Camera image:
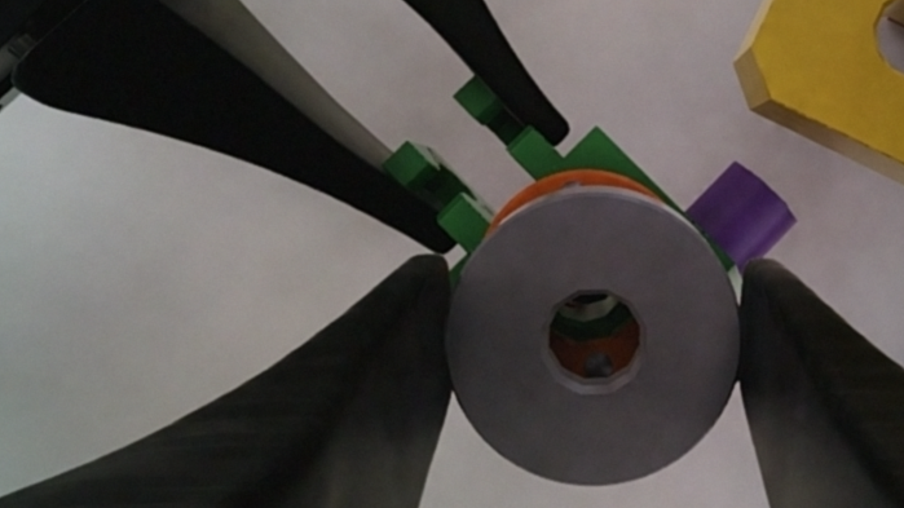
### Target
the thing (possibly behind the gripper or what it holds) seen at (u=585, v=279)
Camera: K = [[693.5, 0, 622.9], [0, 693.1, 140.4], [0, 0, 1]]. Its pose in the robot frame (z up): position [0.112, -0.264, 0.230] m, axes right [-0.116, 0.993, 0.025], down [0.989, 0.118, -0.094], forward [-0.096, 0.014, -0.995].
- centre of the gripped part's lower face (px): [595, 321]
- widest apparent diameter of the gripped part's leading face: 275 px
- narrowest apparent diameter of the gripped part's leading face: 268 px
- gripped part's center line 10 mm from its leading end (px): [594, 340]
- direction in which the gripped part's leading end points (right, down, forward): [-0.02, -0.05, 1.00]
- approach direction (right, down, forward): [-0.02, 0.09, 1.00]
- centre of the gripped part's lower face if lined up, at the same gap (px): [584, 283]
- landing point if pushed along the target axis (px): [595, 316]
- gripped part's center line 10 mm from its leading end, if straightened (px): [594, 332]
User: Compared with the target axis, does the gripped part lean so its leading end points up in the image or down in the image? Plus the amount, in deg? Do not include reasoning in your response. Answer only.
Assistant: up, 8.0°
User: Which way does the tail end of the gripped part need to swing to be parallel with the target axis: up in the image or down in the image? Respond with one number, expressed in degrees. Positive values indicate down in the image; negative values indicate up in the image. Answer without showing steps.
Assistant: -8.0
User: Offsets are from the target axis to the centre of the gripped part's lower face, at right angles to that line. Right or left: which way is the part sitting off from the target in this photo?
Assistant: right
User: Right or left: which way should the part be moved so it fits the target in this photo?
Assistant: left
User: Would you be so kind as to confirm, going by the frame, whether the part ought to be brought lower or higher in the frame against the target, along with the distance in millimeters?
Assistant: Higher, 6.5 mm
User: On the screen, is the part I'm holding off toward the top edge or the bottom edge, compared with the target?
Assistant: bottom
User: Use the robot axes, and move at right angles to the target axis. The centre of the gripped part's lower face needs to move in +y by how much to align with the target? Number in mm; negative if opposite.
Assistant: -2.5
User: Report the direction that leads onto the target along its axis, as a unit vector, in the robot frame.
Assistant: [0.00, 0.00, -1.00]
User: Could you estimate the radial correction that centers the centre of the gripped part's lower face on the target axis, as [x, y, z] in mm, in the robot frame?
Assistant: [-6.3, -2.5, 0.0]
